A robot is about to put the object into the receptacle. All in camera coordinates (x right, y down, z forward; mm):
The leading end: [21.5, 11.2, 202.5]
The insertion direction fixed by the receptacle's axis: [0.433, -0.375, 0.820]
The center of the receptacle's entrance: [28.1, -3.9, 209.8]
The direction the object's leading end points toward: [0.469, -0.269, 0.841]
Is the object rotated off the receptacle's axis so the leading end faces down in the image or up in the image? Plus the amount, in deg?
6 deg down

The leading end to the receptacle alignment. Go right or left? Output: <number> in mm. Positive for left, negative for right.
-0.4

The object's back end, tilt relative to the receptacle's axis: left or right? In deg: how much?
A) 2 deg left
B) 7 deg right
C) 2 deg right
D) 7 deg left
A

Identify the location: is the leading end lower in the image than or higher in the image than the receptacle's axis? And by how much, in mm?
10.6 mm lower
